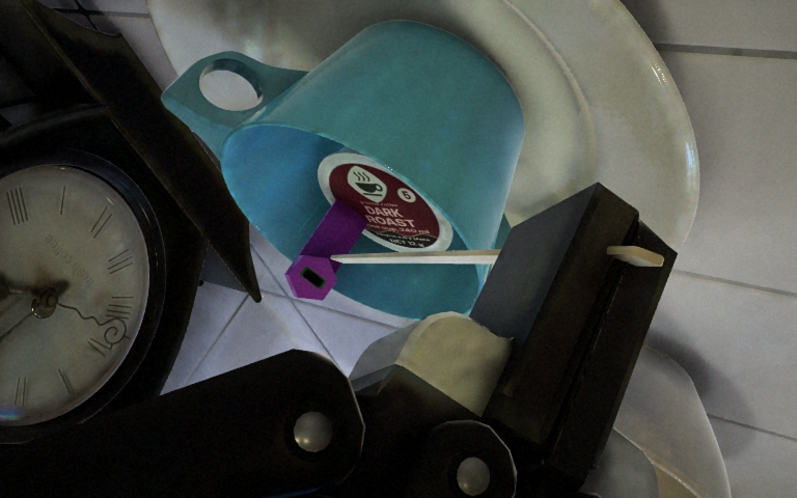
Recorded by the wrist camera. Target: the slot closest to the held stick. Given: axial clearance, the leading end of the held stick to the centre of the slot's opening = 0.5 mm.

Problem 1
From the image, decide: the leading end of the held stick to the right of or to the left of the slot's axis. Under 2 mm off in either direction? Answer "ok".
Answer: right
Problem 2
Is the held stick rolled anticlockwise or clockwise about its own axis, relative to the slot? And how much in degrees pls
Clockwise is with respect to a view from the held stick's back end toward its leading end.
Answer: anticlockwise, 18.8°
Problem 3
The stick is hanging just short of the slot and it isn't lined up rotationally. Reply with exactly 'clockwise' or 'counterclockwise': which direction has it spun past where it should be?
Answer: counterclockwise
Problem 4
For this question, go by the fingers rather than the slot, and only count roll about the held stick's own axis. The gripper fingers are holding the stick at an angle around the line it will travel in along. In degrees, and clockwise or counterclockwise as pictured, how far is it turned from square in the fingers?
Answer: 16.1 degrees, counterclockwise
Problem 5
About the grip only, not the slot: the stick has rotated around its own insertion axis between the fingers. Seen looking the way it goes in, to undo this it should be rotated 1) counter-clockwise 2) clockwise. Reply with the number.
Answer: 2
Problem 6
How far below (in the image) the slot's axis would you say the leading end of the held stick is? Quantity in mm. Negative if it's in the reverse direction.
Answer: -6
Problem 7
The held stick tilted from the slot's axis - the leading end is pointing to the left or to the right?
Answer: left
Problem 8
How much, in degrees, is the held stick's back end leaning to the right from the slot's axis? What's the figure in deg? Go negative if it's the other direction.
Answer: 4.8
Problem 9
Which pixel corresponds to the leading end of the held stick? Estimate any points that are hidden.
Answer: (337, 259)
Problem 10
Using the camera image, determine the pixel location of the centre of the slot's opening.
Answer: (313, 277)
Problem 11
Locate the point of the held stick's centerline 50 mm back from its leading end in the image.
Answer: (379, 258)
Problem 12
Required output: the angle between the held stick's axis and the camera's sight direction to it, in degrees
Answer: 12.4°
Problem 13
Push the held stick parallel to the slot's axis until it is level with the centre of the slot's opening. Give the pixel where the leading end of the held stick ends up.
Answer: (337, 259)
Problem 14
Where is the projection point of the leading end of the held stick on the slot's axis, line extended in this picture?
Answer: (313, 277)
